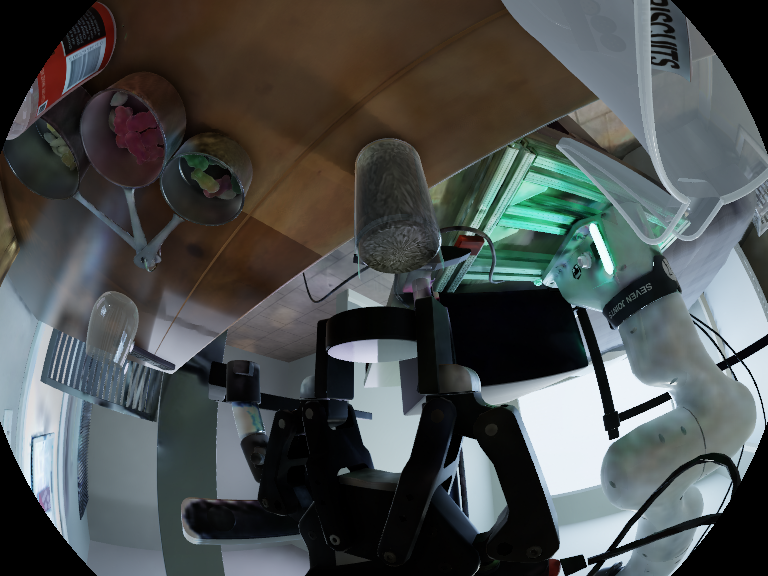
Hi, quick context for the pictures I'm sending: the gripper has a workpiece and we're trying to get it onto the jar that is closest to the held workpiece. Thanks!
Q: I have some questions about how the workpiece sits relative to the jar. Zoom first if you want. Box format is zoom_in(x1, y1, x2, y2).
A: zoom_in(280, 190, 470, 380)
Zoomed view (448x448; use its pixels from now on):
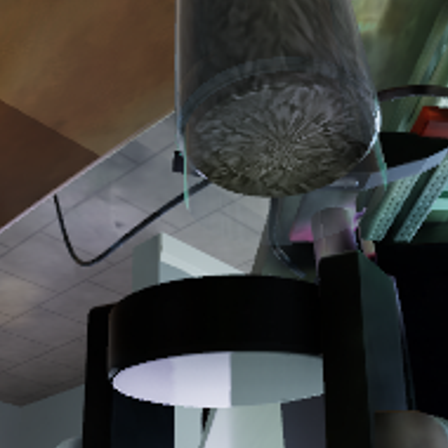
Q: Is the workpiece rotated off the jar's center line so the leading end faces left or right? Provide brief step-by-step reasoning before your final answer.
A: Leading end at [229, 319]
10 mm back along its center line: [231, 371]
If it were straight, that would be at [232, 370]
The difference has a component of 1.6 px left
At about 5.49 px/mm, that's 1.6 / 5.49 = 0.3 mm
Its tail end leans asin(0.3 / 10) = 2° that way, so its leading end points right
Answer: Right
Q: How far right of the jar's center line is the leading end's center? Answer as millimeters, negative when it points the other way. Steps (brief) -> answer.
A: Leading end at [229, 319], jar at [281, 146]
Gap along the axis ≈ 34.9 mm
Pushed straight on, it lands at [221, 170]
Its miss has a component of 62.1 px left
Scale that way ≈ 4.76 px/mm
Offset = 62.1 / 4.76 = 13.0 mm
Answer: -13.0
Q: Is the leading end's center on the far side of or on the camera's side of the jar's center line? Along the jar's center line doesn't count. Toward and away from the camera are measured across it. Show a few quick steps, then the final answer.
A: Leading end at [229, 319], jar at [281, 146]
Gap along the axis ≈ 34.9 mm
Pushed straight on, it lands at [221, 170]
Its miss has a component of 18.5 px away from the camera
Scale that way ≈ 2.89 px/mm
Offset = 18.5 / 2.89 = 6.4 mm
Answer: Far side
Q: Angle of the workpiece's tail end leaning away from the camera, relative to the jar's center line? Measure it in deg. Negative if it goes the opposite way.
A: +5
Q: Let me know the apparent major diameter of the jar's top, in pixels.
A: 183
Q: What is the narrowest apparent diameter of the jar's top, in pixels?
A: 113
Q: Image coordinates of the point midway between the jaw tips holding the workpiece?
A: [235, 287]
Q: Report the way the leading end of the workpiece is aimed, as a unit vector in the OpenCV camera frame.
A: [-0.04, -0.89, 0.45]
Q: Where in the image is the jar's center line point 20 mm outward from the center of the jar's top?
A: [291, 228]
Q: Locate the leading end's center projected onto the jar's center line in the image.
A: [299, 299]
